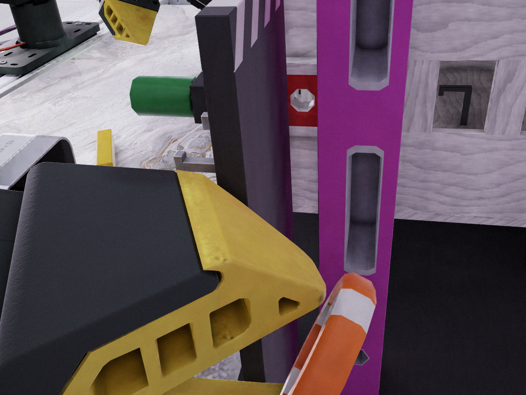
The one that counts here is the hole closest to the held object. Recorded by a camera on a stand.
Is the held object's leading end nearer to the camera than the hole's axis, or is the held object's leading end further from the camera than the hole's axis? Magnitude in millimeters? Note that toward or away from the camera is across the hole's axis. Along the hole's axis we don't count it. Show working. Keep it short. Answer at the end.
Leading end at (344, 299), hole at (362, 215)
Gap along the axis ≈ 32.0 mm
Pushed straight in, it lands at (350, 232)
Its miss has a component of 17.8 px further from the camera
Scale that way ≈ 2.41 px/mm
Offset = 17.8 / 2.41 = 7.4 mm
=> Further, 7.4 mm
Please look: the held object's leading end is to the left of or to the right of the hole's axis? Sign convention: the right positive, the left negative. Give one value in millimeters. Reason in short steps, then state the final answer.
Leading end at (344, 299), hole at (362, 215)
Gap along the axis ≈ 32.0 mm
Pushed straight in, it lands at (350, 232)
Its miss has a component of 10.0 px to the left
Scale that way ≈ 3.05 px/mm
Offset = 10.0 / 3.05 = 3.3 mm
=> -3.3
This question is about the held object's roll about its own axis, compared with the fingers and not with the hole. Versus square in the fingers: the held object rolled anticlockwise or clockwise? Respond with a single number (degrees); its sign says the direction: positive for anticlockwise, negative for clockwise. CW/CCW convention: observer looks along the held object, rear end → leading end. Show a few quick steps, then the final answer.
Across its leading end, its midline runs from (330, 292) to (358, 307)
Square in the fingers, that would run from (329, 296) to (359, 303)
So it's rolled about 19° clockwise
=> -19
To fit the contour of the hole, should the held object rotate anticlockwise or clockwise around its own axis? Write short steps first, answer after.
Across its leading end, its midline runs from (330, 292) to (358, 307)
Matched to the hole, that would run from (329, 296) to (359, 303)
So it's rolled about 21° clockwise
=> Anticlockwise
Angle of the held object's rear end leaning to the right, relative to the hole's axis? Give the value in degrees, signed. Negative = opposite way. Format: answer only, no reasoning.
-11
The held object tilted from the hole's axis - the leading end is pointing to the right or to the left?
Right
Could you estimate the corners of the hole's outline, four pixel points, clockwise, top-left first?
(348, 152), (382, 153), (374, 270), (345, 268)
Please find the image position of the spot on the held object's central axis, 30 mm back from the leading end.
(313, 381)
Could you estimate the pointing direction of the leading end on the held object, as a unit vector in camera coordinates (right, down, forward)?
[0.38, -0.52, 0.76]
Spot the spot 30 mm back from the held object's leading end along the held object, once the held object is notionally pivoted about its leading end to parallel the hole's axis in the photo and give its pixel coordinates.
(336, 387)
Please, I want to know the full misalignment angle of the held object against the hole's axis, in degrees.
11 deg
